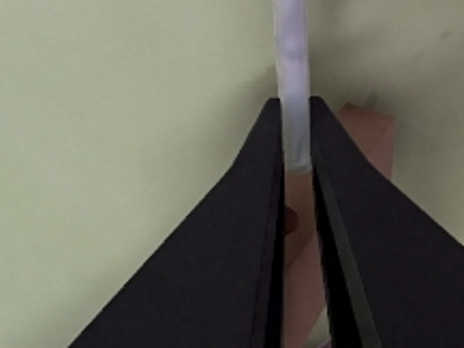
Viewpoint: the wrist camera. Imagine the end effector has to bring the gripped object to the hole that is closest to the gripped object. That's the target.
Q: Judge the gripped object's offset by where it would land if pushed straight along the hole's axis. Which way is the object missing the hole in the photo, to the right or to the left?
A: It's missing it to the right.

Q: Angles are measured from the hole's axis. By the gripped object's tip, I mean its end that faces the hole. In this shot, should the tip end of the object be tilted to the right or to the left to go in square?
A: It should be tilted to the left.

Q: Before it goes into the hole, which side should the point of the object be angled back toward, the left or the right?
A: It should be angled back toward the left.

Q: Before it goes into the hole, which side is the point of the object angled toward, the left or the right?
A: It's angled toward the right.

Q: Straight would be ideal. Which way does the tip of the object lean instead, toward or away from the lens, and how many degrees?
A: Away from the lens, 7°
